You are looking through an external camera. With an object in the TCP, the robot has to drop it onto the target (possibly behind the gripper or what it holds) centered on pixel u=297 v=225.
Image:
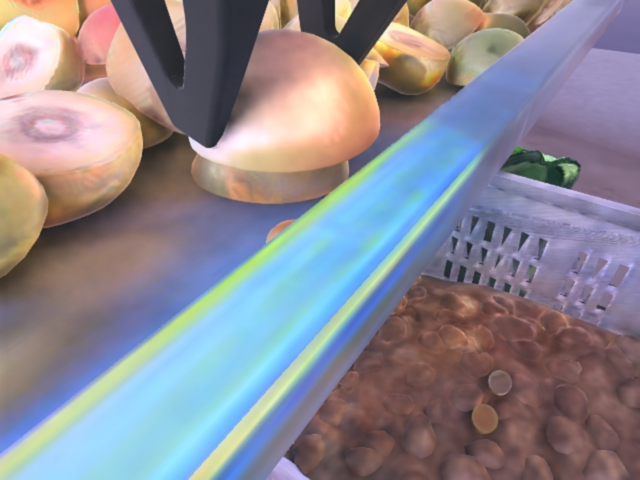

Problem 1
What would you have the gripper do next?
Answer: It's lined up and straight, so slide it straight on.
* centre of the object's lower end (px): [285, 127]
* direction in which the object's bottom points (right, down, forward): [0.02, 0.78, 0.63]
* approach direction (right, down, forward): [0.02, 0.77, 0.64]
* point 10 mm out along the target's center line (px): [295, 201]
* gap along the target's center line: 36.3 mm
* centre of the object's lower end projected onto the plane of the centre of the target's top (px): [293, 224]
